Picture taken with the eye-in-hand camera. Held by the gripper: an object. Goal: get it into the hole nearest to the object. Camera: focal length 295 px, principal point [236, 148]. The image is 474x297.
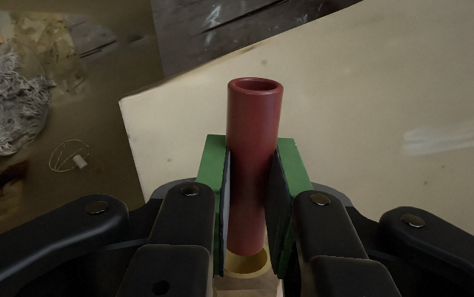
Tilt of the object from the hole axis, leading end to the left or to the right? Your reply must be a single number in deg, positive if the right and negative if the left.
0
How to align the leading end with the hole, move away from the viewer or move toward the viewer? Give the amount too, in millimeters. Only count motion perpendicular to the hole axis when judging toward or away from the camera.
toward, 1.8 mm
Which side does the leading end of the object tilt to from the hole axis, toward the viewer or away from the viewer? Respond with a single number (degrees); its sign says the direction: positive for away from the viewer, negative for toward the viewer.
8
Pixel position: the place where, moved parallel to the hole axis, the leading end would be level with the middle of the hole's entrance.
[242, 251]
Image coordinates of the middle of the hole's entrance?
[241, 254]
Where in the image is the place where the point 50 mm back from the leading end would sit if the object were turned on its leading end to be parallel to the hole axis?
[252, 123]
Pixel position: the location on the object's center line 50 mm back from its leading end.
[252, 130]
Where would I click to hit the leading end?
[243, 240]
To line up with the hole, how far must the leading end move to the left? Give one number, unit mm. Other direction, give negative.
0.4
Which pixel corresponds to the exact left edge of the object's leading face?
[222, 238]
